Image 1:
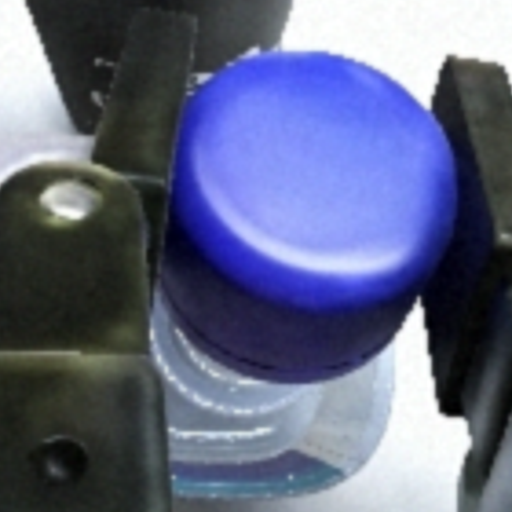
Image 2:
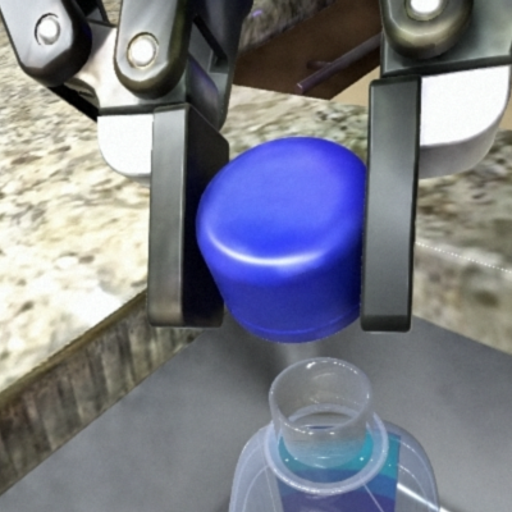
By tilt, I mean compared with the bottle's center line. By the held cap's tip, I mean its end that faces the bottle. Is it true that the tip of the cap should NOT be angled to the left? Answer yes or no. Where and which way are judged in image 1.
yes
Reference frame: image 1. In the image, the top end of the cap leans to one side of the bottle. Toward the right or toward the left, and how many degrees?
Toward the right, 4°
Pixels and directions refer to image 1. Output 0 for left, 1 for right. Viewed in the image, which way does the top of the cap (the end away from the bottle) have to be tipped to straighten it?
0
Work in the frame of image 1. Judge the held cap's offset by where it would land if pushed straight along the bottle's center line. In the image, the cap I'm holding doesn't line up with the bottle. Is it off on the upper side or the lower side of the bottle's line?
upper
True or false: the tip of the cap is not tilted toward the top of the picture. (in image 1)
True
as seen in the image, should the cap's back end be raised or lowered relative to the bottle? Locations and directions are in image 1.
it should be lowered.
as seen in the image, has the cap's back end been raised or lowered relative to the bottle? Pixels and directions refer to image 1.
it's been raised.
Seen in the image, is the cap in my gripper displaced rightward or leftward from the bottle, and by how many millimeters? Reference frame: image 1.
Rightward, 1.5 mm
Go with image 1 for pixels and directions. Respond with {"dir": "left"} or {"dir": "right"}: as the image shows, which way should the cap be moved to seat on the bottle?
{"dir": "left"}
